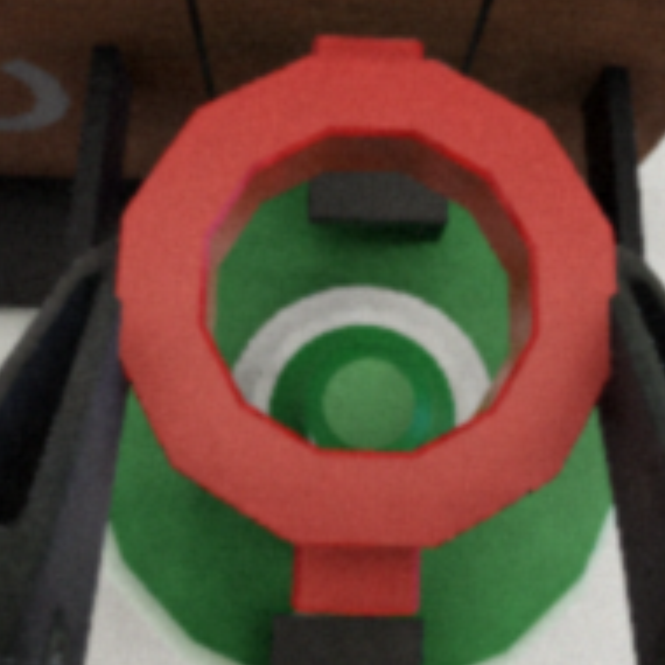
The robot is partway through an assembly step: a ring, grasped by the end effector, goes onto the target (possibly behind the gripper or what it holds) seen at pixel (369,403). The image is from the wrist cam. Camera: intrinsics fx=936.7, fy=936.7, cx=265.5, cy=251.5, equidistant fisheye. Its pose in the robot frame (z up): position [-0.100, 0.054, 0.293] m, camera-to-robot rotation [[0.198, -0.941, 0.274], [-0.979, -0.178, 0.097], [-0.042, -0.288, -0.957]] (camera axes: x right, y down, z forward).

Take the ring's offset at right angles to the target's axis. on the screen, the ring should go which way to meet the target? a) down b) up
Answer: a
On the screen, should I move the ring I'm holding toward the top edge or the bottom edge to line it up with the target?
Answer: bottom
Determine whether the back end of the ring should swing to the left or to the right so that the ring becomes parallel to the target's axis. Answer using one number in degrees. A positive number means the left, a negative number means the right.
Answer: 0
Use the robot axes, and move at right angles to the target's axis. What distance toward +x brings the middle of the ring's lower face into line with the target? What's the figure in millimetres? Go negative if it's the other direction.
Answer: -9.5
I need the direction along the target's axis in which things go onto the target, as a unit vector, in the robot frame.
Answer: [0.00, 0.00, -1.00]
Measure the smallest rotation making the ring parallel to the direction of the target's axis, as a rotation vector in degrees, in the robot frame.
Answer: [-1, 0, 0]
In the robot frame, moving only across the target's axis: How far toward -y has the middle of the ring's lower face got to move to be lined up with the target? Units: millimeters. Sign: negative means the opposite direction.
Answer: 3.8
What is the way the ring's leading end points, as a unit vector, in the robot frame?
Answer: [0.00, 0.01, -1.00]
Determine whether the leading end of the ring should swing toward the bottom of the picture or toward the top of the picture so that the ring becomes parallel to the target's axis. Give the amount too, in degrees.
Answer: 0°
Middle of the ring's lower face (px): (363, 311)
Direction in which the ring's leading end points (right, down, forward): [0.03, 0.28, 0.96]
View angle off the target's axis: 8°
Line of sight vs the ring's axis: 13°
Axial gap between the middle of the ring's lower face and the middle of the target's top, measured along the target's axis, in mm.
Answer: Unclear when looking along the axis: probably 9 to 24 mm. A look from the side would help.
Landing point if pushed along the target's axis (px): (356, 338)
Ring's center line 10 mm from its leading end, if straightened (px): (368, 292)
